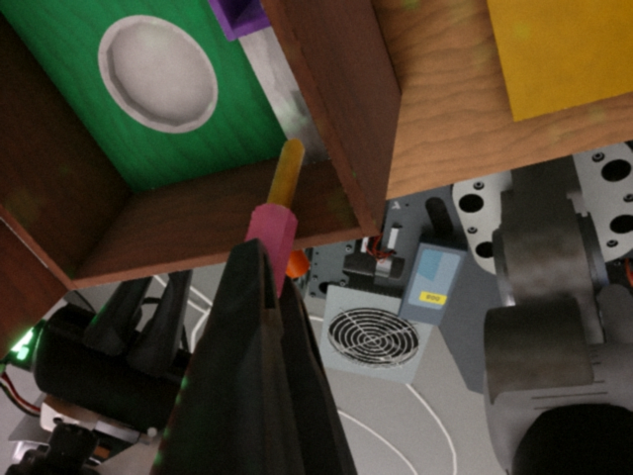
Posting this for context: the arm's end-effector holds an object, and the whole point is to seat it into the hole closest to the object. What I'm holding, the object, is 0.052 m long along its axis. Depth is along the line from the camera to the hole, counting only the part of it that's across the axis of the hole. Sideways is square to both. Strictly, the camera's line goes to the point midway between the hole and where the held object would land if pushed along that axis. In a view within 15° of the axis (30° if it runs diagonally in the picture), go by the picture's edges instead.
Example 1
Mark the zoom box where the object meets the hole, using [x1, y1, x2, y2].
[230, 10, 430, 210]
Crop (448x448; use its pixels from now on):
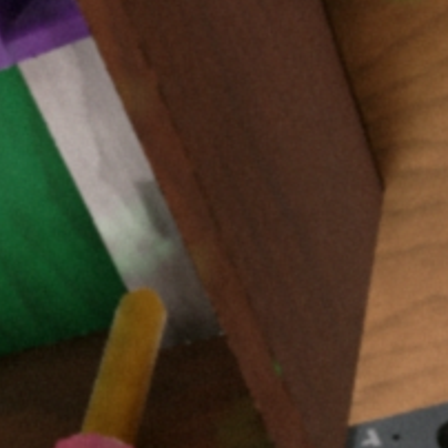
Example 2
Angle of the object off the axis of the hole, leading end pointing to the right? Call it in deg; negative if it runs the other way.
-5
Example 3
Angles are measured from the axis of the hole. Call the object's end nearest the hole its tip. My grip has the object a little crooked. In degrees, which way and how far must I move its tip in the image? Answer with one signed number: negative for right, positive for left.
-5°
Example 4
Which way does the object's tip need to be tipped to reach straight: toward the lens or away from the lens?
Away from the lens, by 7°.
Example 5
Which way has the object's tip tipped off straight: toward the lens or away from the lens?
Toward the lens, by 7°.
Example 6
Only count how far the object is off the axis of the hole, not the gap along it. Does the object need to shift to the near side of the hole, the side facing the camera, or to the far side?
near
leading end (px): (146, 295)
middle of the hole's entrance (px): (178, 202)
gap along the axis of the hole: 7.8 mm
